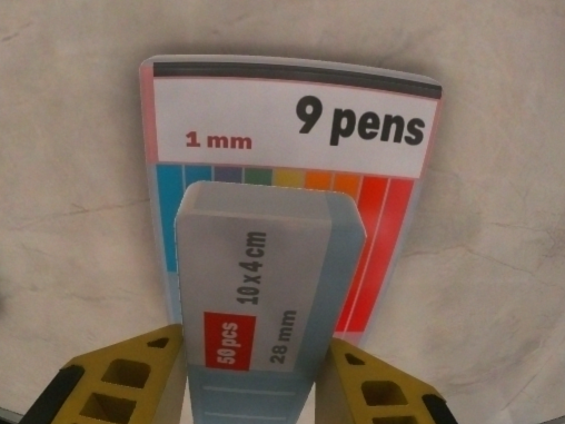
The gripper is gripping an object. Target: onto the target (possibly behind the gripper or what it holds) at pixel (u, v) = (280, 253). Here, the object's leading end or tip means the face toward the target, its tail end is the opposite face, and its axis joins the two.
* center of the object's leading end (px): (254, 330)
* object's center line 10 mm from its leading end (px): (253, 358)
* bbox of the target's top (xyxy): [137, 60, 448, 362]
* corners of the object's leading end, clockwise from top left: (185, 176), (358, 191), (290, 406), (197, 400)
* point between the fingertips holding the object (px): (253, 341)
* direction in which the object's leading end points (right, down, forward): [0.06, -0.57, 0.82]

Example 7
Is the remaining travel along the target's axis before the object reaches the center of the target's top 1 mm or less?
no
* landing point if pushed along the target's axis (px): (258, 254)

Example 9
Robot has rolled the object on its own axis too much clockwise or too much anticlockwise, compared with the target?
clockwise

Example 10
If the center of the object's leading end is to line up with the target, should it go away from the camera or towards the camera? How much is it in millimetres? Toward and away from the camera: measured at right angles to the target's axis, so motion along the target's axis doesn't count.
towards, 0.3 mm

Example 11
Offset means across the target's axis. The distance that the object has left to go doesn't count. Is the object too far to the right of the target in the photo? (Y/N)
N

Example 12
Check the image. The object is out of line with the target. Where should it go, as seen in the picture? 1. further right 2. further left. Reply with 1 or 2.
1

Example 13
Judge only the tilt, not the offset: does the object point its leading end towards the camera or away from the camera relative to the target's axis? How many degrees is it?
towards, 1.4°
